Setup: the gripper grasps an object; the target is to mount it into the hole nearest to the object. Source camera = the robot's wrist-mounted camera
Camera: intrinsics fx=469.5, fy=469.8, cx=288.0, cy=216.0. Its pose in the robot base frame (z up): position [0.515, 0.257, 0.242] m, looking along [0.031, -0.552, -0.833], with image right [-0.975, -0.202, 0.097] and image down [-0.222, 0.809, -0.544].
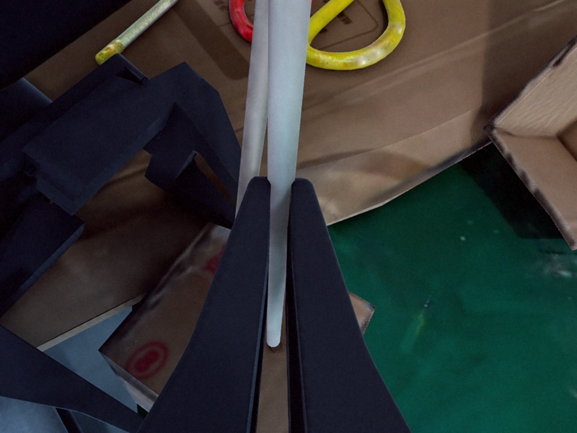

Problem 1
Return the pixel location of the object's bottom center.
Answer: [273, 340]
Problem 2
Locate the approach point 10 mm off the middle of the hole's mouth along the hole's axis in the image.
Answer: [278, 336]
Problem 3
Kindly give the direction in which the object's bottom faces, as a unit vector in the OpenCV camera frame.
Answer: [-0.04, 0.49, 0.87]
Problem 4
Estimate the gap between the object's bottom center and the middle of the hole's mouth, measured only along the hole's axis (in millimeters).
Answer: 4.9
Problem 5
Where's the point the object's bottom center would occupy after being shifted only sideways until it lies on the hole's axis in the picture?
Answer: [277, 340]
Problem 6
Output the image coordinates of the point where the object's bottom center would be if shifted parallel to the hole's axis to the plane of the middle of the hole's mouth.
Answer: [272, 345]
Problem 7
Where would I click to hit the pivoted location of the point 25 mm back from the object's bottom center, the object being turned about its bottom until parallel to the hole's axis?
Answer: [278, 315]
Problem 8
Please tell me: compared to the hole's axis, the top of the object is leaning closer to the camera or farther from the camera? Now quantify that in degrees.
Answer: 4° closer
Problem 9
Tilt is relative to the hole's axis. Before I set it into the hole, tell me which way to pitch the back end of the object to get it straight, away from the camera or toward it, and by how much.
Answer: Away from the camera by 4°
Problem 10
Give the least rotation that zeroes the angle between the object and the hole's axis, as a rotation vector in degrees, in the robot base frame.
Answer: [4, -2, 0]
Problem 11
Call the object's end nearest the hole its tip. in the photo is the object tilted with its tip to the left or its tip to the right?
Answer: right
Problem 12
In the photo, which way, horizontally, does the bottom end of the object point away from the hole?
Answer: Right
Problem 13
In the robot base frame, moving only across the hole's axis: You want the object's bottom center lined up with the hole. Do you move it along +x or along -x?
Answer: -x
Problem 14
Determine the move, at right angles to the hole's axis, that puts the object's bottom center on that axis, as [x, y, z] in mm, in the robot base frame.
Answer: [-1.5, -0.4, 0.0]
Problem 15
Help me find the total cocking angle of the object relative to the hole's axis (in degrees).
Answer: 5
